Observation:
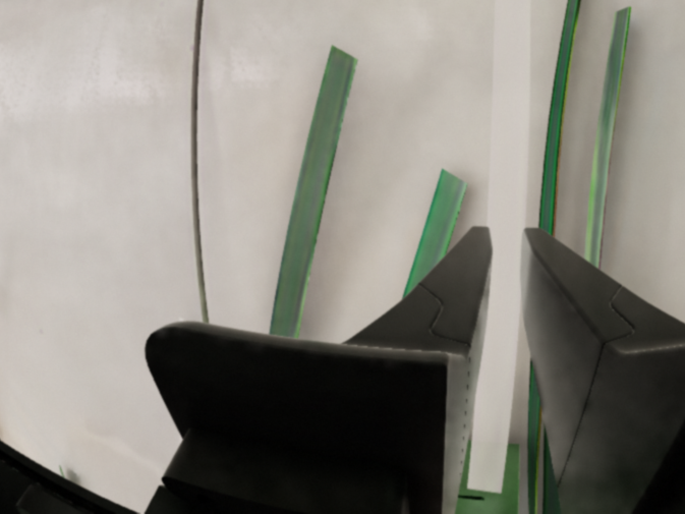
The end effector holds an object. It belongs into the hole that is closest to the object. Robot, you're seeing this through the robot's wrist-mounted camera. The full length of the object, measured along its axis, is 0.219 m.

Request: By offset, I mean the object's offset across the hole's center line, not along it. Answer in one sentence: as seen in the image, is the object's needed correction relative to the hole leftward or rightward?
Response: Its needed correction is leftward.

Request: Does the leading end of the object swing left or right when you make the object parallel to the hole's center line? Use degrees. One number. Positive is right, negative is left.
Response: 1

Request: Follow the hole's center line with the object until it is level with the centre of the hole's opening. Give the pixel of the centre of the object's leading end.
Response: (483, 493)

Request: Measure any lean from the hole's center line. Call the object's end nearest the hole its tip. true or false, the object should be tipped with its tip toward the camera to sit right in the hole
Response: true

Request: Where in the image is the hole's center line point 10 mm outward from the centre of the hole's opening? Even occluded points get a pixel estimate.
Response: (467, 466)

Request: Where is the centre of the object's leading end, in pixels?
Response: (484, 490)

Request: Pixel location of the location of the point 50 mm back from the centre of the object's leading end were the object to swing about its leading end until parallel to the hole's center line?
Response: (502, 315)

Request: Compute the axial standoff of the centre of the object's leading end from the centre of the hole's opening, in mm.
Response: 0.8 mm

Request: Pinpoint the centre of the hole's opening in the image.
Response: (464, 496)

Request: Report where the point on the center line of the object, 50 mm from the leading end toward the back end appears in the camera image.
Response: (505, 316)

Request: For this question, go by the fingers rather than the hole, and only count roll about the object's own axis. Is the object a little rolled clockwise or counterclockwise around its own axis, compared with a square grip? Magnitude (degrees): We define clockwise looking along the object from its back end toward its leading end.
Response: Clockwise, 13°

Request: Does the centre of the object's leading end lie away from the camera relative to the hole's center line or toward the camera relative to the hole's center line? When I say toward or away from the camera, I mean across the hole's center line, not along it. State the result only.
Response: Away
